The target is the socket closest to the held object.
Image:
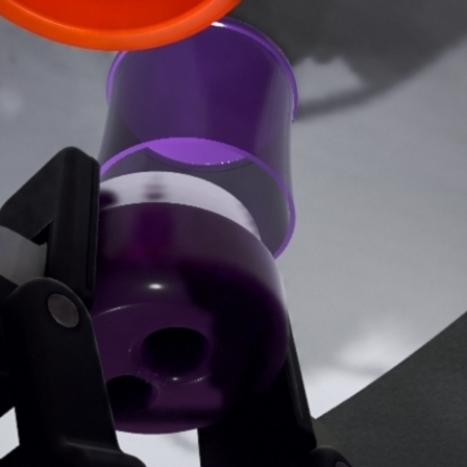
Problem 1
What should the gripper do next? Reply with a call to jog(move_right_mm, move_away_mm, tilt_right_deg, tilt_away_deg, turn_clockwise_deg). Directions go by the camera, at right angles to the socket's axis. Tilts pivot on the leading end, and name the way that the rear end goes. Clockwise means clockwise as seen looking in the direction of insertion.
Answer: jog(5.5, 2.5, -5, 5, 0)
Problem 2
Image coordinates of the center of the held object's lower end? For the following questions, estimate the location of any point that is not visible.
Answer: (157, 253)
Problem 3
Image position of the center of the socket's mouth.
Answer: (189, 218)
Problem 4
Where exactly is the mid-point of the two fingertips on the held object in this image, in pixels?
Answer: (150, 245)
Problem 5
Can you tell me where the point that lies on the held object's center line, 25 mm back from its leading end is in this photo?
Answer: (155, 357)
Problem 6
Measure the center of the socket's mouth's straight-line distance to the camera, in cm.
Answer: 16.5 cm
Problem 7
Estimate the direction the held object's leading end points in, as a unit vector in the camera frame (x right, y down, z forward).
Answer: [-0.06, -0.61, 0.79]
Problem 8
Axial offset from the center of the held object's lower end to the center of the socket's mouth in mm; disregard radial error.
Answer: 13 mm
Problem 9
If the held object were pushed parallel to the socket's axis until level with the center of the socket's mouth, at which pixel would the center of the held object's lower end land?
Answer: (164, 206)
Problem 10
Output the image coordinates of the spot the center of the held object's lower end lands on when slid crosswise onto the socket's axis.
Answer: (185, 265)
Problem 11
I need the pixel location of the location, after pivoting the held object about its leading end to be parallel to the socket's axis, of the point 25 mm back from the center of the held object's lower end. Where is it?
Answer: (142, 364)
